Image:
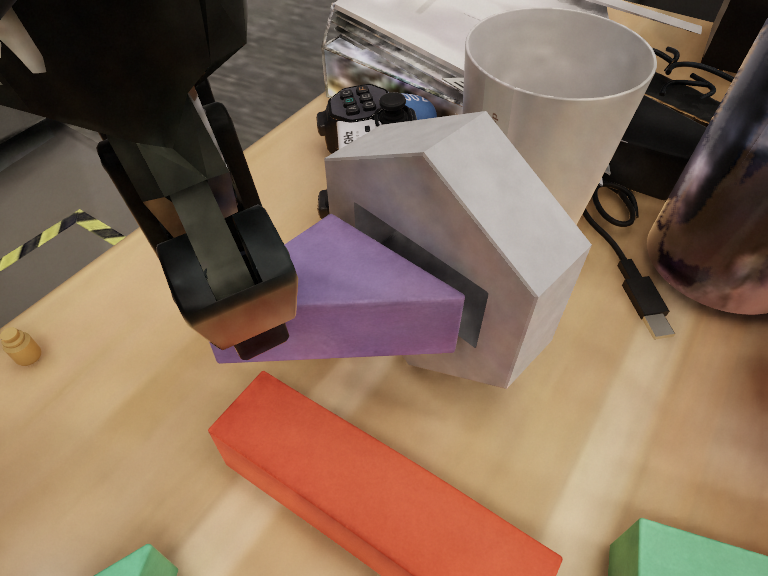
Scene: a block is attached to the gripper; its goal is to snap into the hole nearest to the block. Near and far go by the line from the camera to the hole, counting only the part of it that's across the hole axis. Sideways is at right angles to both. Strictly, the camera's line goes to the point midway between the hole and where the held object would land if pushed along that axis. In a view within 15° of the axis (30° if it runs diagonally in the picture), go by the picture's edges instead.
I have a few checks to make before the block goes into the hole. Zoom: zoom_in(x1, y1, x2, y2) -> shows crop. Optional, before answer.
zoom_in(240, 80, 610, 450)
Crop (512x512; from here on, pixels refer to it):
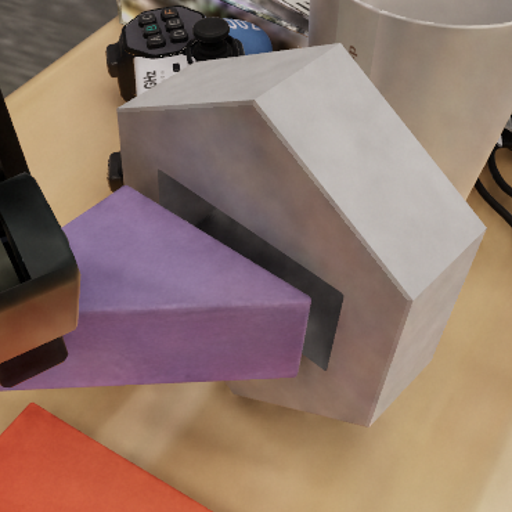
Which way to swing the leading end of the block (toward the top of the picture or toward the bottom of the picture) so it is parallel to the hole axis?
down
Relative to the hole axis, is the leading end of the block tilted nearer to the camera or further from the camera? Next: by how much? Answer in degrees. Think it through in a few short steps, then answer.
If it were straight, the block would be seen about 61° from end-on
It's seen about 58° from end-on
Its tail end leans 61 - 58 = 3° nearer to the camera, so its leading end points further from the camera
Answer: further, 3 degrees
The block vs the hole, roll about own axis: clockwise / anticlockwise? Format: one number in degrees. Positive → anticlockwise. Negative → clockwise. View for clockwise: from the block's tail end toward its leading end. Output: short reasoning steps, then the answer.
Across its leading end, its midline runs from [129, 224] to [306, 338]
Matched to the hole, that would run from [128, 223] to [306, 339]
So it's rolled about 1° anticlockwise
Answer: 1
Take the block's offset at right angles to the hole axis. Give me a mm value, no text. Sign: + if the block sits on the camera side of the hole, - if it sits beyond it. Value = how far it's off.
-5.0
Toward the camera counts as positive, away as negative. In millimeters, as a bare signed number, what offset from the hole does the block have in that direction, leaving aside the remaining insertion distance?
-5.0
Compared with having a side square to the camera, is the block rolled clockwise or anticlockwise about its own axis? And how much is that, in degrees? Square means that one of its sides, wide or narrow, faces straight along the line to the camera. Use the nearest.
anticlockwise, 29 degrees
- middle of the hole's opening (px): [241, 269]
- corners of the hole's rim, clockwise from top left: [157, 167], [344, 294], [326, 371], [161, 250]
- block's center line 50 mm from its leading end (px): [100, 373]
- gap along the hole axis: 7.7 mm
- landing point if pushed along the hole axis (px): [228, 265]
